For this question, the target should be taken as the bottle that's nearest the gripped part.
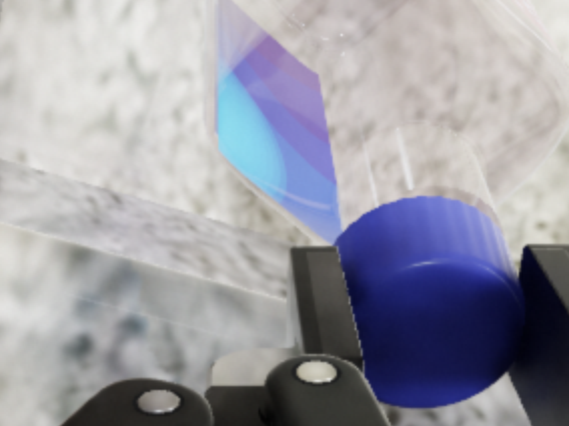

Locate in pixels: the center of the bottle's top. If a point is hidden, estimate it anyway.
[425, 254]

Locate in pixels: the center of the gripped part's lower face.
[415, 278]

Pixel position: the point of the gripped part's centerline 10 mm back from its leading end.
[424, 314]

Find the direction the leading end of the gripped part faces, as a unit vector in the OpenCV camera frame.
[0.00, -0.64, 0.77]

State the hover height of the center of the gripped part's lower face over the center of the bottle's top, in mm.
2.8

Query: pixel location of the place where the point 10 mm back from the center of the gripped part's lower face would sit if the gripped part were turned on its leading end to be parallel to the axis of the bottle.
[424, 314]

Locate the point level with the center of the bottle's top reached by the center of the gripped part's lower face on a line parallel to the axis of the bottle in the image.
[413, 268]

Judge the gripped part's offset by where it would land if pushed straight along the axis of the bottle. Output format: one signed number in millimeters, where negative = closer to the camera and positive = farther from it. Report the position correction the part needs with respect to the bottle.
-2.1

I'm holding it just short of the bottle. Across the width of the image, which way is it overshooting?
To the left.

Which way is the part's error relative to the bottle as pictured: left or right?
Left

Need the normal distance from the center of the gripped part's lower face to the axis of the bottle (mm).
3.2
